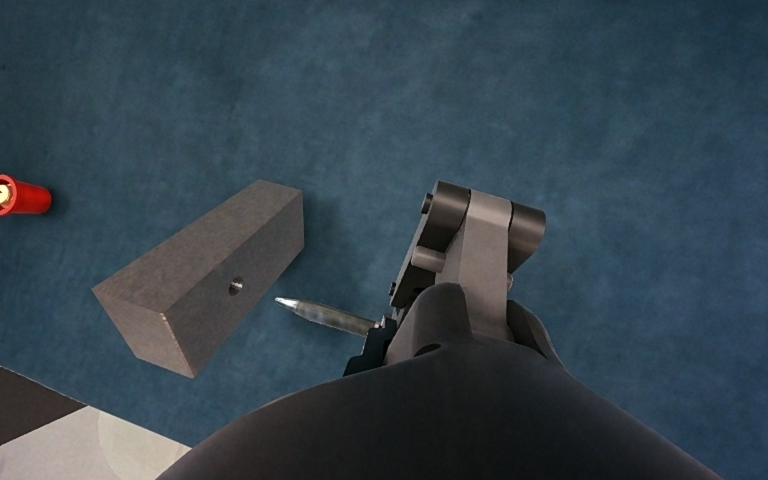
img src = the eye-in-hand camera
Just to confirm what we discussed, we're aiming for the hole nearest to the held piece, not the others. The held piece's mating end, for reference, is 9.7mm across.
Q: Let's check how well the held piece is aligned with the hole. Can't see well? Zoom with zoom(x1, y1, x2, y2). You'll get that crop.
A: zoom(200, 210, 360, 370)
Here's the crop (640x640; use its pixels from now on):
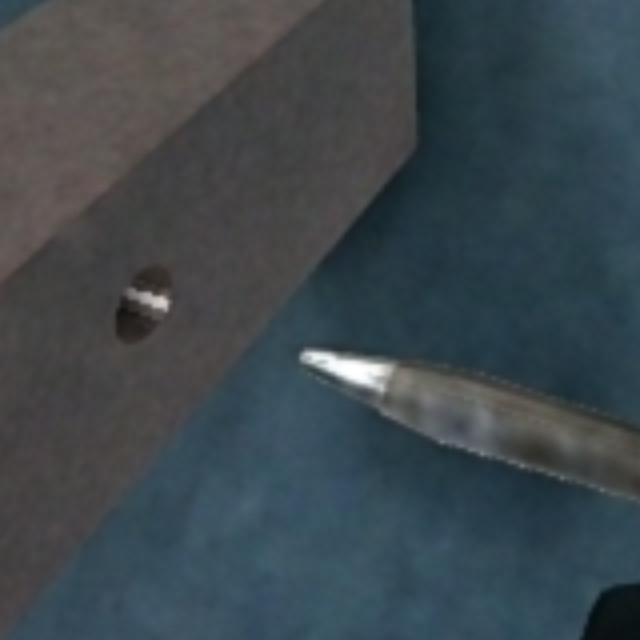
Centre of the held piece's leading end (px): [303, 358]
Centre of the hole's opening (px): [144, 304]
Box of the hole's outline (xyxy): [115, 264, 171, 345]
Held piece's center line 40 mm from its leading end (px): [590, 447]
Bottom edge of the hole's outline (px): [125, 345]
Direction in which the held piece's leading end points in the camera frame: [-0.96, -0.29, 0.03]
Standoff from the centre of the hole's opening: 19 mm
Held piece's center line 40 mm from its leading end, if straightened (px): [585, 449]
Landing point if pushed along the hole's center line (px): [177, 317]
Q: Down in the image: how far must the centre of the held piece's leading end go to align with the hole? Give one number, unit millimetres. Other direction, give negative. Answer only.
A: 0
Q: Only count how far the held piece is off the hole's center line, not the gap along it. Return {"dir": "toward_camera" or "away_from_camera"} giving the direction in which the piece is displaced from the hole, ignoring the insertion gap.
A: {"dir": "away_from_camera"}
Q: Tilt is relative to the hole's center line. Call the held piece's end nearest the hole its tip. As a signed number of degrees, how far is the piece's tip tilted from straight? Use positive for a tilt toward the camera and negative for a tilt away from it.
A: +6.4°
